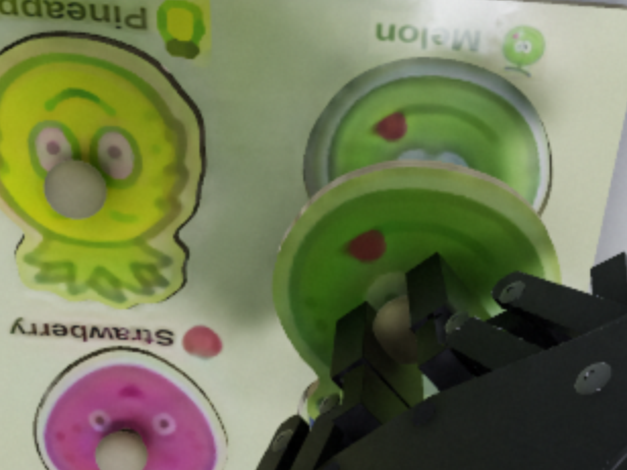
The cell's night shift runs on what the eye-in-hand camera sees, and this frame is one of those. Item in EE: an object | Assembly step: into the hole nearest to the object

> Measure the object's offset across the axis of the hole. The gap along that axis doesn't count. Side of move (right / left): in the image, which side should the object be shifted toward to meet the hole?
Right
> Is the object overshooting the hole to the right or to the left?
left
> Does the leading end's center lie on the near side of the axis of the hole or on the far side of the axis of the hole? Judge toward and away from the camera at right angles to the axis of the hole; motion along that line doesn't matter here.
Far side
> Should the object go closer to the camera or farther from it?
Closer
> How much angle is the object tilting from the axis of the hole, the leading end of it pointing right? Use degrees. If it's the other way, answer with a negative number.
0
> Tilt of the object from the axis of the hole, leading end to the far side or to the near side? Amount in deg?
1° to the near side
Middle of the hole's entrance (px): (427, 202)
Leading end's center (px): (416, 315)
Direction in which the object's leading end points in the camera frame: [0.00, -0.48, 0.87]
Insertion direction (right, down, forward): [-0.01, -0.48, 0.88]
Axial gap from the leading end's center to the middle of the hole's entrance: 35 mm
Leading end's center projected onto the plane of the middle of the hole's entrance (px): (409, 241)
